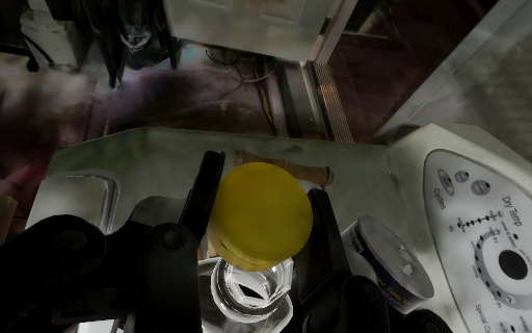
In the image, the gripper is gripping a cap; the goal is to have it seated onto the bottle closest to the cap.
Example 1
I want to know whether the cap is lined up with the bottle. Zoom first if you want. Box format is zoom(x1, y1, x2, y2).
zoom(140, 133, 340, 333)
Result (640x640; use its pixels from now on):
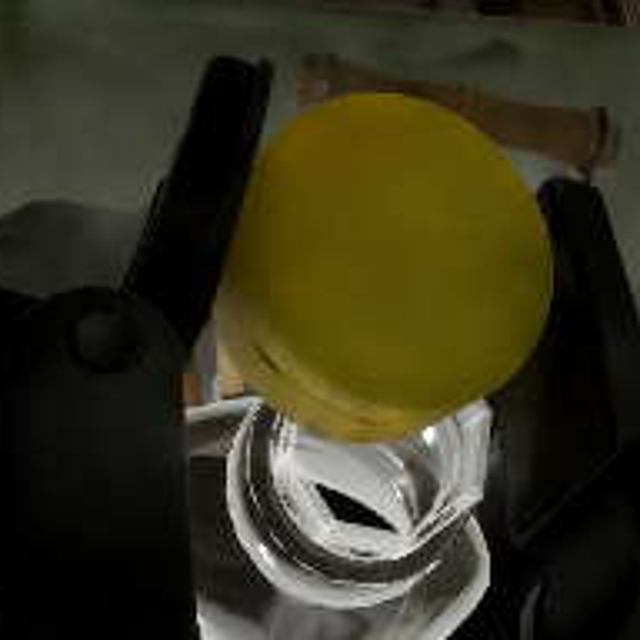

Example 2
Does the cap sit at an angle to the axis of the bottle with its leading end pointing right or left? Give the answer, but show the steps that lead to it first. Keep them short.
Leading end at [358, 287]
10 mm back along its center line: [388, 257]
If it were straight, that would be at [376, 255]
The difference has a component of 12.5 px right
At about 9.24 px/mm, that's 12.5 / 9.24 = 1.4 mm
Its tail end leans asin(1.4 / 10) = 8° that way, so its leading end points left
Answer: left

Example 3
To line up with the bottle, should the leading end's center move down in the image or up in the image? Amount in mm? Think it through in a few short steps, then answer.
Leading end at [358, 287], bottle at [390, 430]
Gap along the axis ≈ 24.5 mm
Pushed straight on, it lands at [323, 349]
Its miss has a component of 77.5 px up in the image
Scale that way ≈ 7.52 px/mm
Offset = 77.5 / 7.52 = 10.3 mm
Answer: down, 10.3 mm

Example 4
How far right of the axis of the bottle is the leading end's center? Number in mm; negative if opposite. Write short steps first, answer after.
Leading end at [358, 287], bottle at [390, 430]
Gap along the axis ≈ 24.5 mm
Pushed straight on, it lands at [323, 349]
Its miss has a component of 69.3 px left
Scale that way ≈ 7.32 px/mm
Offset = 69.3 / 7.32 = 9.5 mm
Answer: -9.5
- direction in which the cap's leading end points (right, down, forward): [-0.36, 0.48, 0.80]
